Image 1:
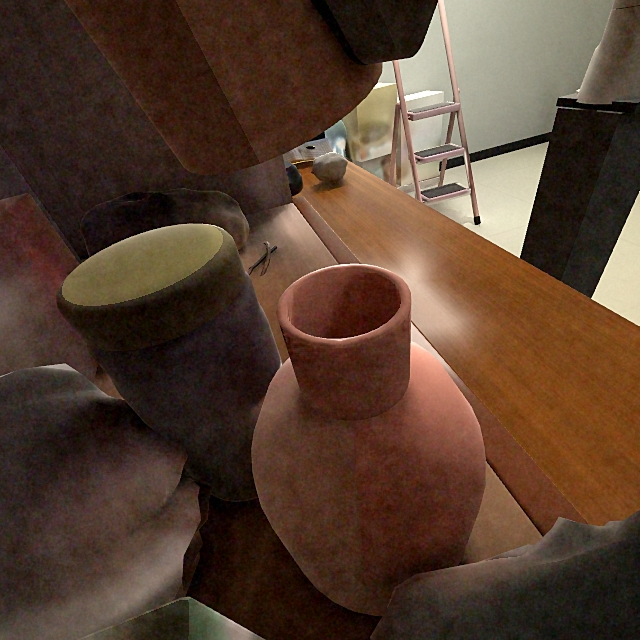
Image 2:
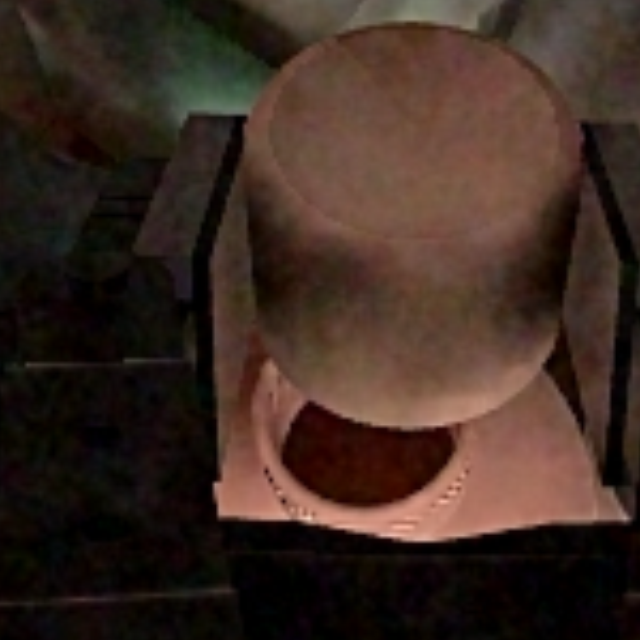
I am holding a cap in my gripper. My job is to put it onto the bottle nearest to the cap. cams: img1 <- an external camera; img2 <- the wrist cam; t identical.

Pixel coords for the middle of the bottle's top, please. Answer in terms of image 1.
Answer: (342,298)

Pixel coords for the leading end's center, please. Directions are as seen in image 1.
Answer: (274,107)

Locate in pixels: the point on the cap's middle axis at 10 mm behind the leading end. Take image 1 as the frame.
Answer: (240,27)

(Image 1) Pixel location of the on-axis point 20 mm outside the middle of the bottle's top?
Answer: (329,211)

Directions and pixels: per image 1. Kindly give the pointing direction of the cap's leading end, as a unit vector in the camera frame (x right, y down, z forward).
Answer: [0.34, 0.57, 0.75]

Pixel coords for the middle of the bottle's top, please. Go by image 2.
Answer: (364,412)

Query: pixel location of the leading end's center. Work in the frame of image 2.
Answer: (407,298)

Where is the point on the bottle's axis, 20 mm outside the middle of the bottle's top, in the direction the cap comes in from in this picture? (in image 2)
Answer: (360,368)

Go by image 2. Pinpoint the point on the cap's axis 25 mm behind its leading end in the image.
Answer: (413,145)

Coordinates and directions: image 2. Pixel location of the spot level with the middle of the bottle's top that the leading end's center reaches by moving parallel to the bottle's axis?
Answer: (406,391)

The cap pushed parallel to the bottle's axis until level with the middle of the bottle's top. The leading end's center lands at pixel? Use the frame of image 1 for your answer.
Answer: (314,299)

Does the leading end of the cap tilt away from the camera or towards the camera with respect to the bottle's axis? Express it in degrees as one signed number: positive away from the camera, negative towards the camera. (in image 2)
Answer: -16.8

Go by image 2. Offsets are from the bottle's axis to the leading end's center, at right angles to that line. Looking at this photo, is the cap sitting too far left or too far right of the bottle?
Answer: It's sitting too far right.

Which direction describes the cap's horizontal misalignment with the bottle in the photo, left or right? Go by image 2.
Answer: Right

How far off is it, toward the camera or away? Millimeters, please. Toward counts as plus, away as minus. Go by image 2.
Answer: -2.6 mm

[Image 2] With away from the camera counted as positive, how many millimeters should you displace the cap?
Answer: -2.6 mm

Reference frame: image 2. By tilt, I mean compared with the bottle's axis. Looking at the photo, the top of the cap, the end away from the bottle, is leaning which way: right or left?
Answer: right

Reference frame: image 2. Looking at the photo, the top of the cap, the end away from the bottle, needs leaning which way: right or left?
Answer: left

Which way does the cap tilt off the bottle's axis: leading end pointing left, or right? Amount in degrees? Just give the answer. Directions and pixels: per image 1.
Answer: Right, 12.2°

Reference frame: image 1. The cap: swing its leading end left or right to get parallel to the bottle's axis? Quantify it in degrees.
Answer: Left, 12.2°

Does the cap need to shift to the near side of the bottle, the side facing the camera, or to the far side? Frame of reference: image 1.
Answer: near
